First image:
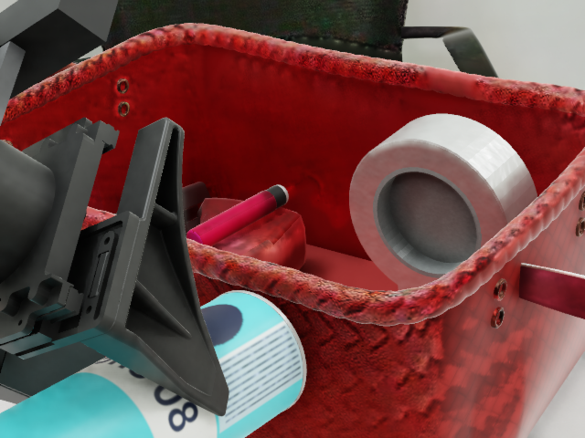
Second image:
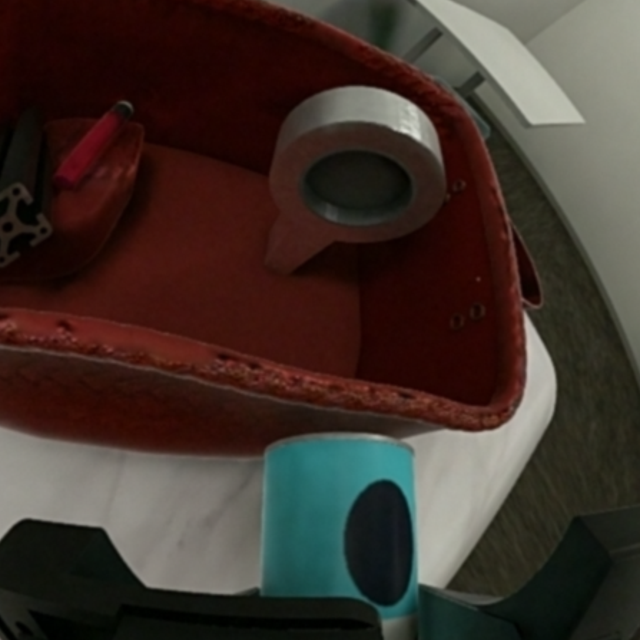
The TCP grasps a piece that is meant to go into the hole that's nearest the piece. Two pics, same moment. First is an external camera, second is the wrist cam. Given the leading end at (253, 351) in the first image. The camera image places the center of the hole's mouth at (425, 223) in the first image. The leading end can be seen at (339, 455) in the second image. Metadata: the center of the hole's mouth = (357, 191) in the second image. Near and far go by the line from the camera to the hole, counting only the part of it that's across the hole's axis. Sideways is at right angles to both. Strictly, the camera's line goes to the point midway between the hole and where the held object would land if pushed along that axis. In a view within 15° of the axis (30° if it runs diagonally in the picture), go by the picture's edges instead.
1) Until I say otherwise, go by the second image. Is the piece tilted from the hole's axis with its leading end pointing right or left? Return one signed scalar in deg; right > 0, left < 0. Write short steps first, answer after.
Leading end at (339, 455)
50 mm back along its center line: (339, 575)
If it were straight, that would be at (332, 573)
The difference has a component of 6.9 px right
At about 2.46 px/mm, that's 6.9 / 2.46 = 2.8 mm
Its back end leans asin(2.8 / 50) = 3° that way, so its leading end points left
Final answer: -3

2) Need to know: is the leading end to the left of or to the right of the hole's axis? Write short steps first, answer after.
Leading end at (339, 455), hole at (357, 191)
Gap along the axis ≈ 154.8 mm
Pushed straight in, it lands at (351, 182)
Its miss has a component of 6.1 px left
Scale that way ≈ 1.71 px/mm
Offset = 6.1 / 1.71 = 3.6 mm
Final answer: Left

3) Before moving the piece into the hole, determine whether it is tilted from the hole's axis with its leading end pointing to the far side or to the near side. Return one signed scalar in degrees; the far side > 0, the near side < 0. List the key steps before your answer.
If it were straight, the piece would be seen about 83° from end-on
It's seen about 75° from end-on
Its back end leans 83 - 75 = 8° to the near side, so its leading end points to the far side
Final answer: 8

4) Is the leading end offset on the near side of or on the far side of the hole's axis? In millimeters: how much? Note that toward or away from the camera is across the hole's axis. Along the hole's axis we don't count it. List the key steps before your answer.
The second image: leading end at (339, 455), hole at (357, 191)
The first image: leading end at (253, 351), hole at (425, 223)
Let g be the gap along the axis, d the offset away from the second image's camera, and s the offset to the right in the second image
s ≈ -3.5 mm
In the second image it looks 103.4 mm out along the axis: 0.7 g + 0.71 d + 0.01 s = 103.4
In the first image it looks -8.1 mm across the axis (down is positive): 0.95 d + 0.31 s = -8.1
Solving: g = 155.3 mm, d = -7.4 mm
Final answer: Near side, 7.4 mm

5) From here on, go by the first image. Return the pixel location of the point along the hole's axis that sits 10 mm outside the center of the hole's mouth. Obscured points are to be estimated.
(416, 231)

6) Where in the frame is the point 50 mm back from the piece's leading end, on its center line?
(184, 394)

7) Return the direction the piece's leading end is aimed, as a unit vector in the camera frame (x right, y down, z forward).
[0.60, -0.29, 0.75]

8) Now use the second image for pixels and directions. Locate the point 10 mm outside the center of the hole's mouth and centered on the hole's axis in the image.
(357, 202)

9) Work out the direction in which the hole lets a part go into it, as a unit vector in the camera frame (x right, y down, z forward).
[0.06, -0.97, 0.22]

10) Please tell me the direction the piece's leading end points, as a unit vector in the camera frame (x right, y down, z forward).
[0.01, -0.94, 0.35]

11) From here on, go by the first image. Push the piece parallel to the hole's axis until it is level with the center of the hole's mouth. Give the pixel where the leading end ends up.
(415, 214)

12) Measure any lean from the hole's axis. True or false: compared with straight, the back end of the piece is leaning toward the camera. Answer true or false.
true
